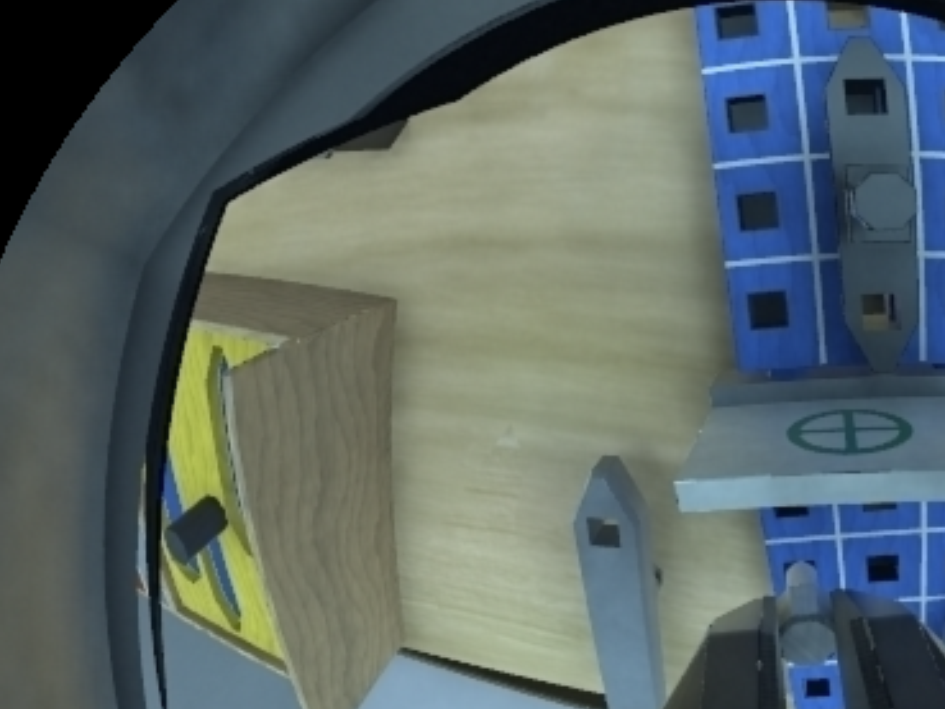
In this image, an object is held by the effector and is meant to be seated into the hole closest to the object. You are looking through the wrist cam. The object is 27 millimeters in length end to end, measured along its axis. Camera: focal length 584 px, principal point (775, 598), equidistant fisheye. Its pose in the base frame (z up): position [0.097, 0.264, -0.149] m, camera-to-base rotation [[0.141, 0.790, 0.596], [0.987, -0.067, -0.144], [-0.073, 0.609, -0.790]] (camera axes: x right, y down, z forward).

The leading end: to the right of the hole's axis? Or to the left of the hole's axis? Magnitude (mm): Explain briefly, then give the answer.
Leading end at (801, 569), hole at (790, 502)
Gap along the axis ≈ 27.1 mm
Pushed straight in, it lands at (805, 507)
Its miss has a component of 15.5 px right
Scale that way ≈ 4.04 px/mm
Offset = 15.5 / 4.04 = 3.8 mm
Answer: 3.8 mm right
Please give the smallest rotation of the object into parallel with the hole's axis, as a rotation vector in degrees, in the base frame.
[6, 6, 0]
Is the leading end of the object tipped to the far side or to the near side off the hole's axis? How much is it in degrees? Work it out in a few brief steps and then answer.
If it were straight, the object would be seen about 35° from end-on
It's seen about 28° from end-on
Its tail end leans 35 - 28 = 7° to the near side, so its leading end points to the far side
Answer: 7° to the far side
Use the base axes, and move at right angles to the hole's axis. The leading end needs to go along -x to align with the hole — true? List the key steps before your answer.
Move right ≈ -3.8 mm, along [0.20, 0.98, 0.00]
Move to the far side ≈ -1.1 mm, along [0.98, -0.20, 0.00]
x: -3.8 × 0.2 + -1.1 × 0.98 = -1.8 mm
Answer: yes
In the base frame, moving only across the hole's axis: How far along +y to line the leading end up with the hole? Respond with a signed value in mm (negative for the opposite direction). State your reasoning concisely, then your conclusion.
Move right ≈ -3.8 mm, along [0.20, 0.98, 0.00]
Move to the far side ≈ -1.1 mm, along [0.98, -0.20, 0.00]
y: -3.8 × 0.98 + -1.1 × -0.2 = -3.5 mm
Answer: -3.5
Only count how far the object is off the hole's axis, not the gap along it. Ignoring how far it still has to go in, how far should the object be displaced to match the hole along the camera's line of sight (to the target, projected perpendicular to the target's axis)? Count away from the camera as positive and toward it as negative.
-1.1 mm
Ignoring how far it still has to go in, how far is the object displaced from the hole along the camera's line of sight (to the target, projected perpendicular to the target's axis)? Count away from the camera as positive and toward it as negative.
+1.1 mm
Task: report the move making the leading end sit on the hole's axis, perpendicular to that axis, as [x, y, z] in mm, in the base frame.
[-1.9, -3.5, 0.0]
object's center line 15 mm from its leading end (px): (804, 607)
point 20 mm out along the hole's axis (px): (785, 545)
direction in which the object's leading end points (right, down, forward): [-0.01, -0.51, 0.86]
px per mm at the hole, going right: 4.0
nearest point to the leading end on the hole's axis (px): (783, 563)
